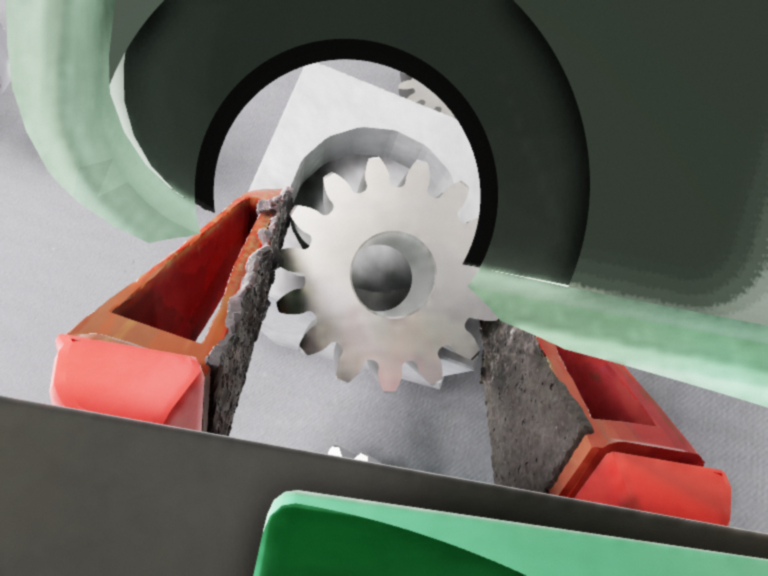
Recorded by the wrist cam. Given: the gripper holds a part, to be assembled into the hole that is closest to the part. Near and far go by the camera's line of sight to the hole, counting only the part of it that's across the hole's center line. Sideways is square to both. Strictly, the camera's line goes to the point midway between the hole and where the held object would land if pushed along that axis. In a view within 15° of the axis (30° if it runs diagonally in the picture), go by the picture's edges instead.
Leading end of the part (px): [378, 278]
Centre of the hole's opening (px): [377, 206]
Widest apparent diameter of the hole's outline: 175 px
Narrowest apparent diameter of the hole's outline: 161 px
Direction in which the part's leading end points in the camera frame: [-0.12, 0.00, 0.99]
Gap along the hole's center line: 7.7 mm
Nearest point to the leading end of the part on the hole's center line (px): [382, 194]
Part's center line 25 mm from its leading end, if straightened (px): [400, 245]
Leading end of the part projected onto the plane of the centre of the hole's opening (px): [373, 285]
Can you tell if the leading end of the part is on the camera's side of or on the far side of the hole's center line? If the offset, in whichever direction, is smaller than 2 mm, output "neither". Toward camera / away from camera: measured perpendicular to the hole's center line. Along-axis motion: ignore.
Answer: Camera's side
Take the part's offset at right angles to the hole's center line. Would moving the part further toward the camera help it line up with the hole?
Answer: No
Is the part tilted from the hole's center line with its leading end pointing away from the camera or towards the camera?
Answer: Away
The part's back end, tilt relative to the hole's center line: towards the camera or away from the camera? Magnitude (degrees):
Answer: Towards, 12°
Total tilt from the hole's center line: 13°
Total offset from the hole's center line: 20.3 mm
